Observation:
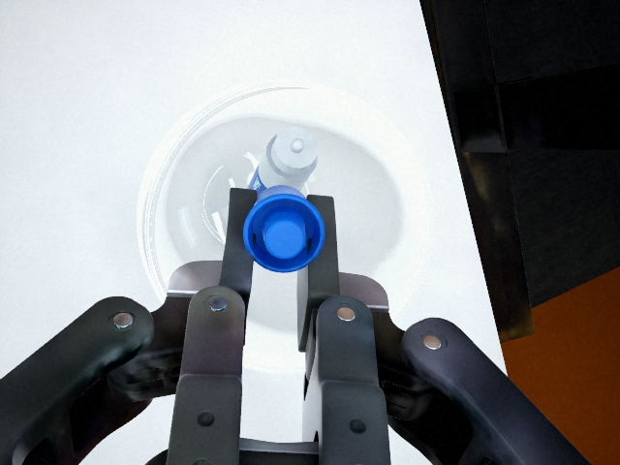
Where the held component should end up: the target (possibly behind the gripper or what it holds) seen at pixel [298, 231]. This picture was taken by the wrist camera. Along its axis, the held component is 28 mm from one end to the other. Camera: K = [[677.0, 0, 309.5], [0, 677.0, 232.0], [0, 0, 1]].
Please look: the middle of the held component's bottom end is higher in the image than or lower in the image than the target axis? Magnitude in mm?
Higher, 5.4 mm
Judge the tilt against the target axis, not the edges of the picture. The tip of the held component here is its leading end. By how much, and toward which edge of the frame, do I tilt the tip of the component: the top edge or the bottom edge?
7° toward the bottom edge
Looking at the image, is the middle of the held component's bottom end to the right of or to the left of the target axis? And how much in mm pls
Left, 5.6 mm
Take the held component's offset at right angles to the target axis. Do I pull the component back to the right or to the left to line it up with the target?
right
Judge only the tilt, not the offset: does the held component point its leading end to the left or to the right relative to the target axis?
Right
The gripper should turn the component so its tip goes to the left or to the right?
So the tip goes to the left.
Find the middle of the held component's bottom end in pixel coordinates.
[281, 213]
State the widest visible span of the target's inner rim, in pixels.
282 px
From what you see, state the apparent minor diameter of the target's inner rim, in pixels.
273 px
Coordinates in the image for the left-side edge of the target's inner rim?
[153, 235]
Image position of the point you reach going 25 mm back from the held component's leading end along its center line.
[284, 236]
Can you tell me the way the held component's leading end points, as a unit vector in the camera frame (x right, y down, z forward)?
[-0.07, -0.23, 0.97]
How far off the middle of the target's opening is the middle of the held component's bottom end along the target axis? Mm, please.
Hard to tell from nearly end-on: probably 0 to 17 mm. A side view would help.
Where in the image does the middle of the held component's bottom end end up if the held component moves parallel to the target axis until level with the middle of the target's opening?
[278, 212]
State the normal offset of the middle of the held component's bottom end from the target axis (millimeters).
7.8 mm
